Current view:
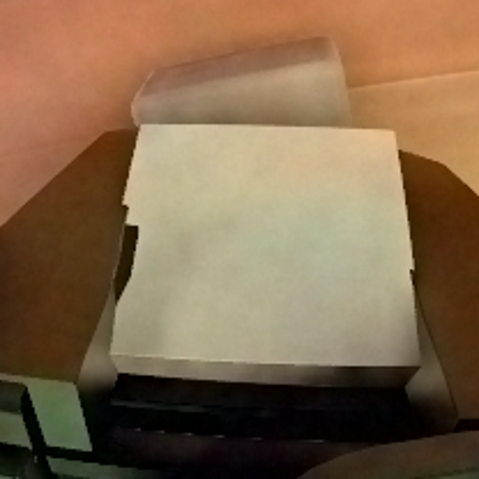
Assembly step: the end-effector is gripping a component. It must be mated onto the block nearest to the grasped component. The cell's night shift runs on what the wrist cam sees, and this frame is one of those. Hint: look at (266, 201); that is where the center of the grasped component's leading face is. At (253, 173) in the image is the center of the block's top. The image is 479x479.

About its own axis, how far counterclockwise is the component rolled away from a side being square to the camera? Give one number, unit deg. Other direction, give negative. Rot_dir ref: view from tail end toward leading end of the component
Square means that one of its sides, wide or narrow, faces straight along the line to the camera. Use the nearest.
+1
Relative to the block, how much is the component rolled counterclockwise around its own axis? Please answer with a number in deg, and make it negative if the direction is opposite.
-13
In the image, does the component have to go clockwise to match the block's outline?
No.
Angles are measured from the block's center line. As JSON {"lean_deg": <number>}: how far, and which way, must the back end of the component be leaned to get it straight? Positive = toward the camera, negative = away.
{"lean_deg": 21}
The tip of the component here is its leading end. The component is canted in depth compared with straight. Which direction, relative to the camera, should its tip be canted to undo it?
Away from the camera
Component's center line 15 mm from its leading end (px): (262, 301)
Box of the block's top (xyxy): [124, 57, 369, 267]
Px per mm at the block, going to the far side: 6.1
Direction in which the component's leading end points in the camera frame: [0.07, -0.81, 0.58]
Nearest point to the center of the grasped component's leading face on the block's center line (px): (251, 199)
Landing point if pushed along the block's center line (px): (267, 175)
